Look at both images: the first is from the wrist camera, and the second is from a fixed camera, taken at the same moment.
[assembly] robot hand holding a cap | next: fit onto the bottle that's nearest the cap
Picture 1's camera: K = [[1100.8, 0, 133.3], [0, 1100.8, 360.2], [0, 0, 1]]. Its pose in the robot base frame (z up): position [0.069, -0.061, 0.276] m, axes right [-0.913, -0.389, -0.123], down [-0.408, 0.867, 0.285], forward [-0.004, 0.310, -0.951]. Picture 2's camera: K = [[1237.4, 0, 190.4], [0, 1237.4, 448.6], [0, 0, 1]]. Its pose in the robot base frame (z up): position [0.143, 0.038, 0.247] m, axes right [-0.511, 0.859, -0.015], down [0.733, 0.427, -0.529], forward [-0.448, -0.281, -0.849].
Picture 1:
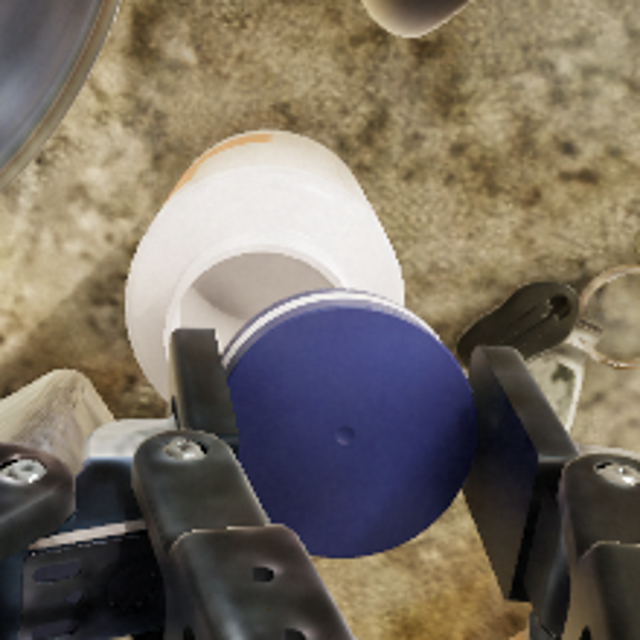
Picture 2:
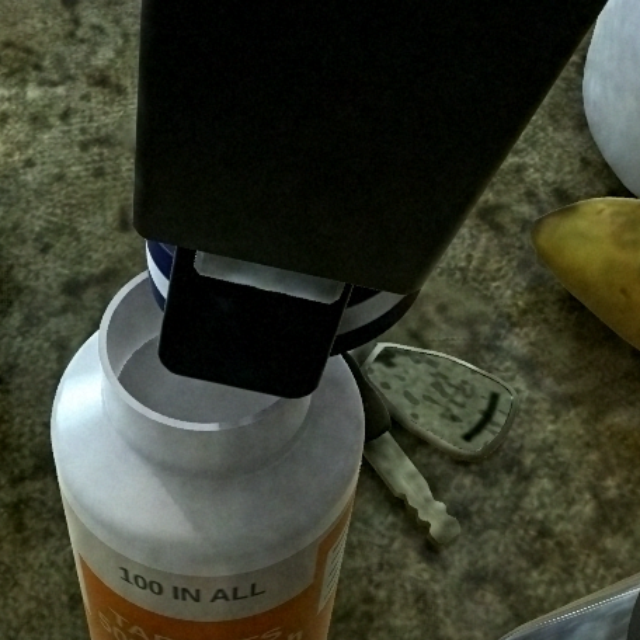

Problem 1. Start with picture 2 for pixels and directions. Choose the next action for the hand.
Tilt the cap's tail end 4 degrees to the right and 6 degrees nearer to the camera, pivoting on its leading end. Shift the cap 11.0 mm to the left and 10.6 mm nearer to the camera. Then guide it straight on.
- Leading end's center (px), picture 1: [331, 412]
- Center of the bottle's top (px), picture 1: [261, 340]
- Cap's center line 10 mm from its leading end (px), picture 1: [341, 429]
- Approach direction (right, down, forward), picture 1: [0.12, -0.28, 0.95]
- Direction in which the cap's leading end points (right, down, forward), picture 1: [0.02, -0.21, 0.98]
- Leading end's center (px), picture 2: [286, 262]
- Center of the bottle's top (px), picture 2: [207, 338]
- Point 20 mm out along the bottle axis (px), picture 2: [206, 246]
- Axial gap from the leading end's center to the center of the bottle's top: 4.9 mm
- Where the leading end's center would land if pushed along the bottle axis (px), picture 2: [284, 284]
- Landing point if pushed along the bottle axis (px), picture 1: [329, 402]
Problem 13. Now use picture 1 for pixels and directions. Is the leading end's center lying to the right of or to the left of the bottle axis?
Right
